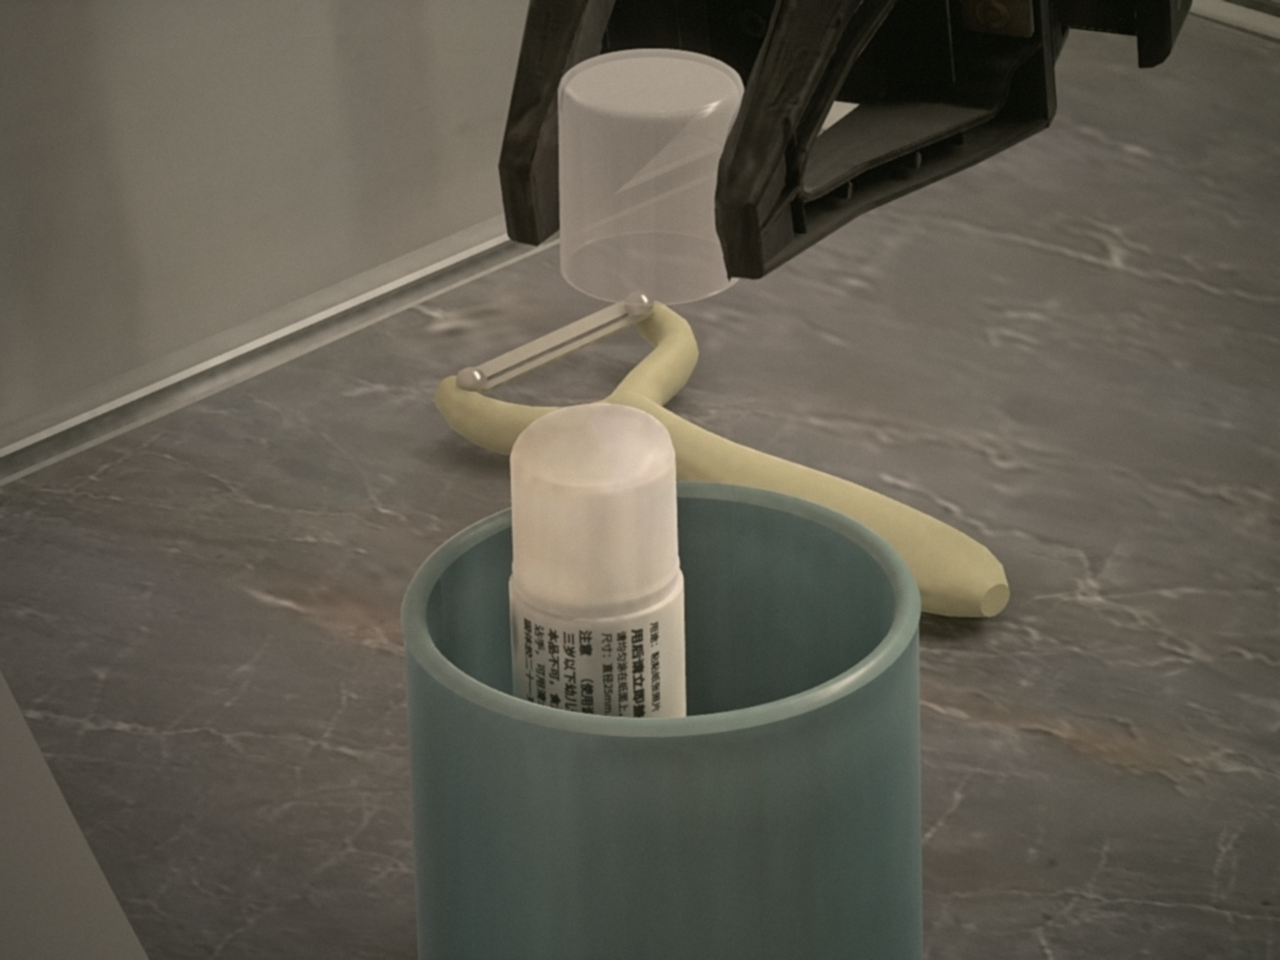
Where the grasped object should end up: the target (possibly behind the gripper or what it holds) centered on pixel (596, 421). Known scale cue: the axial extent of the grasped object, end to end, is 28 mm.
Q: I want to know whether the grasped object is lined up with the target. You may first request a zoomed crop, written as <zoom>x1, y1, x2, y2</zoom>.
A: <zoom>360, 0, 1000, 640</zoom>
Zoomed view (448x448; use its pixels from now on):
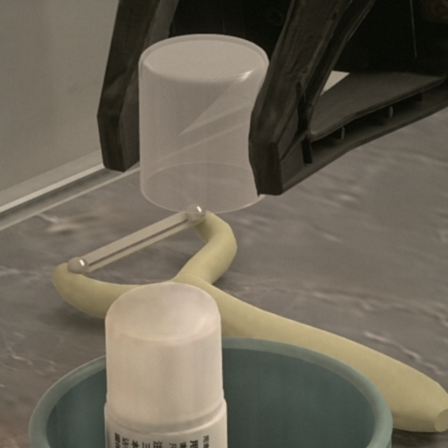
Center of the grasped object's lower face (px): (204, 187)
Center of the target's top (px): (165, 294)
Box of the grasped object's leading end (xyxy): [140, 161, 268, 214]
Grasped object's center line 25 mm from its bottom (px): (203, 69)
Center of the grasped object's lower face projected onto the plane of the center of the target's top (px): (207, 296)

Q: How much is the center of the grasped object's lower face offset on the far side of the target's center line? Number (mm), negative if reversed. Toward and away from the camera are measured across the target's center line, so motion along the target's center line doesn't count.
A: -1

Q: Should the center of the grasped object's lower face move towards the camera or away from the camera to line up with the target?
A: Away

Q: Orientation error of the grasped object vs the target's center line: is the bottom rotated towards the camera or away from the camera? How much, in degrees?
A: 0 deg
